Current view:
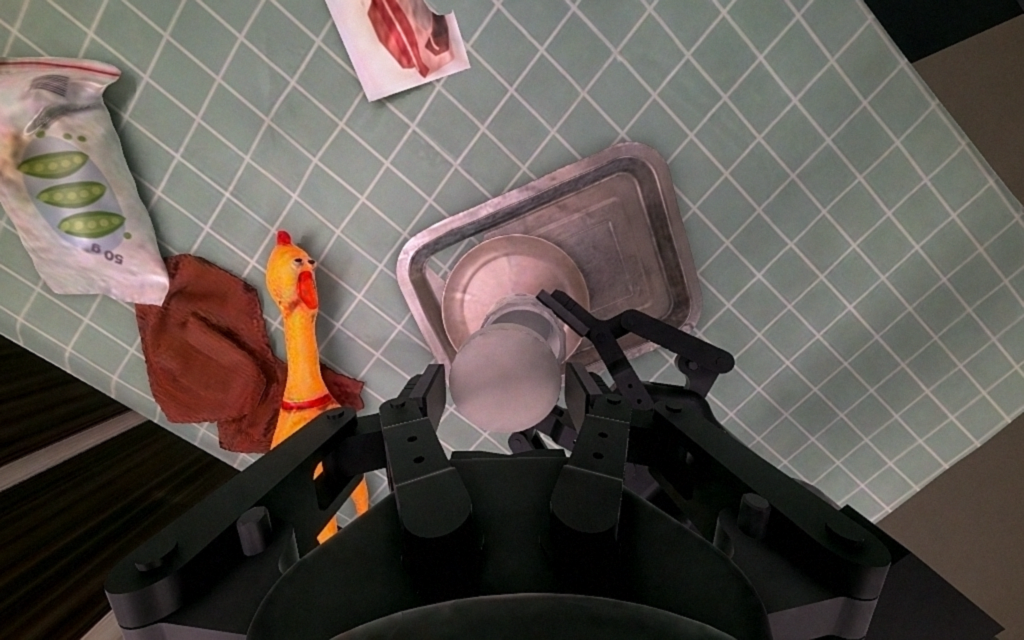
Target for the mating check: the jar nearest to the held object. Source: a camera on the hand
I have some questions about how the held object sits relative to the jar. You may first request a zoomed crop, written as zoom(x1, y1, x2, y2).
zoom(410, 290, 580, 460)
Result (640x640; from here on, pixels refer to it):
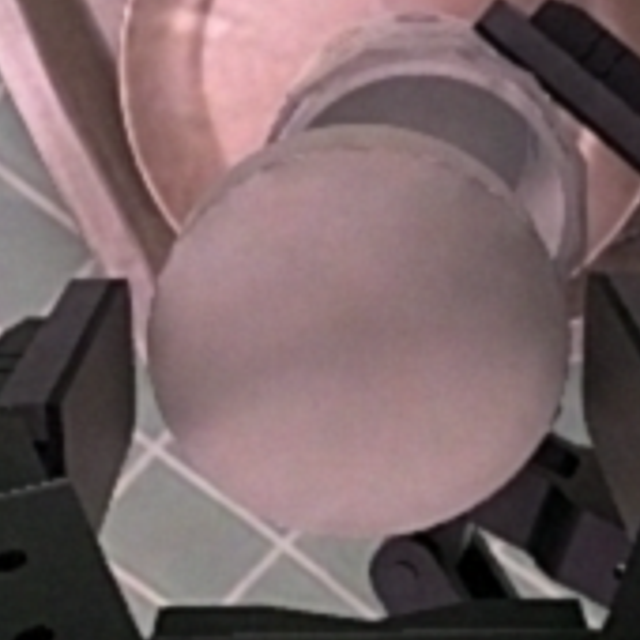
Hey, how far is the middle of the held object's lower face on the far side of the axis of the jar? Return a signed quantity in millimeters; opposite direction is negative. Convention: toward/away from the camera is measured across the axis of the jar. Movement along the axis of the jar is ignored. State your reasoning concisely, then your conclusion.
Leading end at [372, 322], jar at [419, 215]
Gap along the axis ≈ 15.6 mm
Pushed straight on, it lands at [372, 279]
Its miss has a component of 60.8 px away from the camera
Scale that way ≈ 6.48 px/mm
Offset = 60.8 / 6.48 = 9.4 mm
Final answer: 9.4
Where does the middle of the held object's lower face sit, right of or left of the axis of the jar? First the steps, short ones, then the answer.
Leading end at [372, 322], jar at [419, 215]
Gap along the axis ≈ 15.6 mm
Pushed straight on, it lands at [372, 279]
Its miss has a component of 51.2 px left
Scale that way ≈ 6.86 px/mm
Offset = 51.2 / 6.86 = 7.5 mm
Final answer: Left
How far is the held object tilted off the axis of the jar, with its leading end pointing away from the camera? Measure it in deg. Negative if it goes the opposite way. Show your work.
Leading end at [372, 322]
10 mm back along its center line: [373, 355]
If it were straight, that would be at [372, 355]
The difference has a component of 0.0 px away from the camera
At about 7.34 px/mm, that's 0.0 / 7.34 = 0.0 mm
Its tail end leans asin(0.0 / 10) = 0° that way
Final answer: 0
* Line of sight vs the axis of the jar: 19°
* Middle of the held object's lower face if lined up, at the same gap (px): [424, 253]
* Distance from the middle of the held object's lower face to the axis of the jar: 12.0 mm
